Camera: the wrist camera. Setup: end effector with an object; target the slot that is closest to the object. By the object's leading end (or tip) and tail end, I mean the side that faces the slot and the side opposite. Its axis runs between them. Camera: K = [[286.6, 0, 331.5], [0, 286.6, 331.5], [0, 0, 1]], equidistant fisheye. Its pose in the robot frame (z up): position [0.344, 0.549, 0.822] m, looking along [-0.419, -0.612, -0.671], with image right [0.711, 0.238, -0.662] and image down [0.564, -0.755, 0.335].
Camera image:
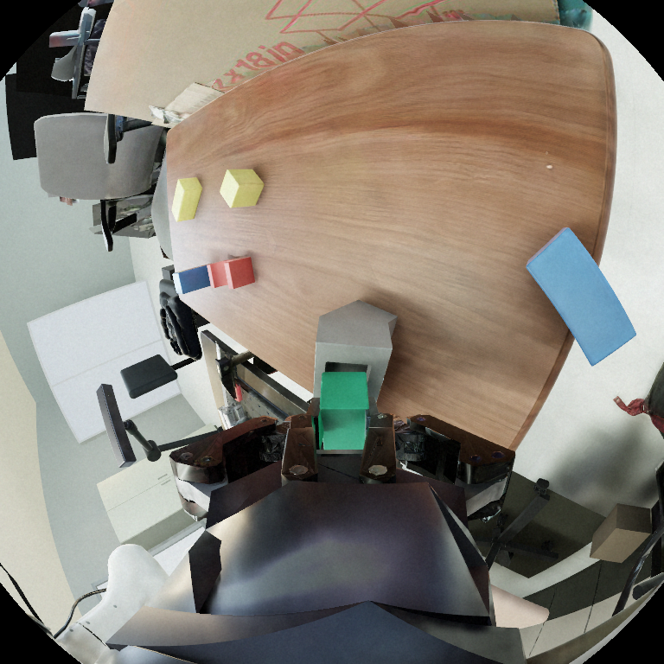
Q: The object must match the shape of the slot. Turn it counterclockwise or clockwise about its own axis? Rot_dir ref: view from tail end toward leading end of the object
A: Clockwise
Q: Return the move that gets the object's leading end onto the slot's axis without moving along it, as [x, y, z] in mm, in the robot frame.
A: [-0.5, 1.7, 0.4]
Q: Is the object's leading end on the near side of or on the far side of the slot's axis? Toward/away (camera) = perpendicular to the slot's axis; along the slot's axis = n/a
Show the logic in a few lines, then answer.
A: Leading end at (343, 399), slot at (343, 393)
Gap along the axis ≈ 4.2 mm
Pushed straight in, it lands at (344, 395)
Its miss has a component of 1.6 px to the far side
Scale that way ≈ 0.88 px/mm
Offset = 1.6 / 0.88 = 1.8 mm
So: Far side
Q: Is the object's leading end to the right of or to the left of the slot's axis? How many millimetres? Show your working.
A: Leading end at (343, 399), slot at (343, 393)
Gap along the axis ≈ 4.2 mm
Pushed straight in, it lands at (344, 395)
Its miss has a component of 0.3 px right
Scale that way ≈ 1.41 px/mm
Offset = 0.3 / 1.41 = 0.2 mm
So: 0.2 mm right
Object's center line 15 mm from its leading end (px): (343, 417)
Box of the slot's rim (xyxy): [320, 361, 371, 418]
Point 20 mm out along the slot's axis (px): (343, 416)
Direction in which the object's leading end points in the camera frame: [0.03, -0.64, 0.77]
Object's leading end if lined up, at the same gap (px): (343, 398)
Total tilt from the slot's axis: 1 deg
